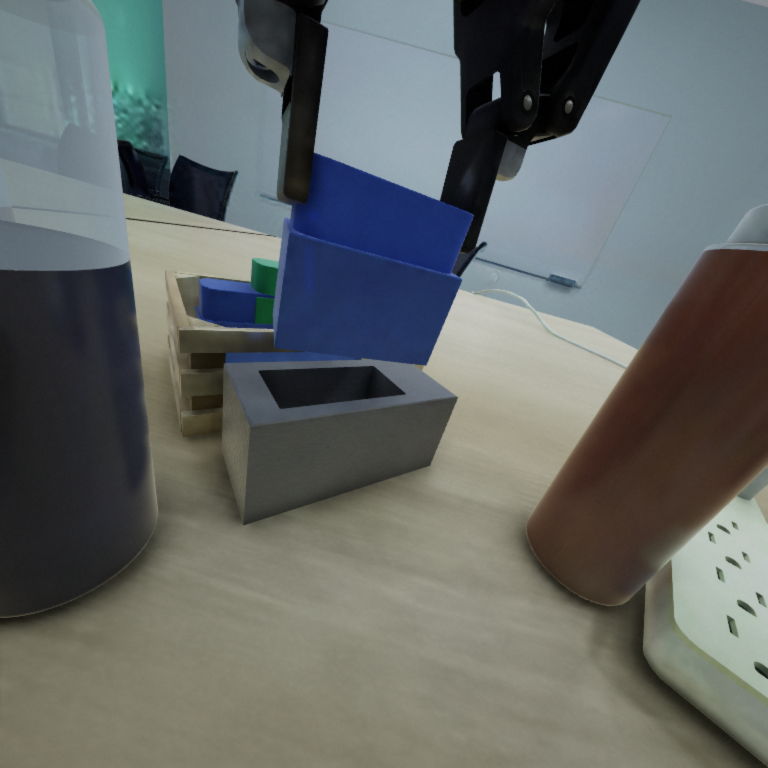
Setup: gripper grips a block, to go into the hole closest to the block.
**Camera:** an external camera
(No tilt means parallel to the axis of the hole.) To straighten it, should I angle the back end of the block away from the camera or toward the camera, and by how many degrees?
Away from the camera, 4 degrees
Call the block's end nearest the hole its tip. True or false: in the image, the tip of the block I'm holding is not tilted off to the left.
False
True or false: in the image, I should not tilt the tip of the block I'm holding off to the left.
True
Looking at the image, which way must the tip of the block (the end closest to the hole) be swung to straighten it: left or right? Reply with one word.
right
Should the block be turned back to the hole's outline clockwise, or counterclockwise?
counterclockwise
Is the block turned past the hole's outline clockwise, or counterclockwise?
clockwise
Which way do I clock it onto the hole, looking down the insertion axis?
Counterclockwise
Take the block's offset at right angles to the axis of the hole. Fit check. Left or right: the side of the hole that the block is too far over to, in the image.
Right
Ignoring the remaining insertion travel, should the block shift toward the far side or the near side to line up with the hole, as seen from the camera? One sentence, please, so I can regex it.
It should shift toward the far side.
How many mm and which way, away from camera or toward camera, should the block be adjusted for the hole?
5 mm away from the camera.
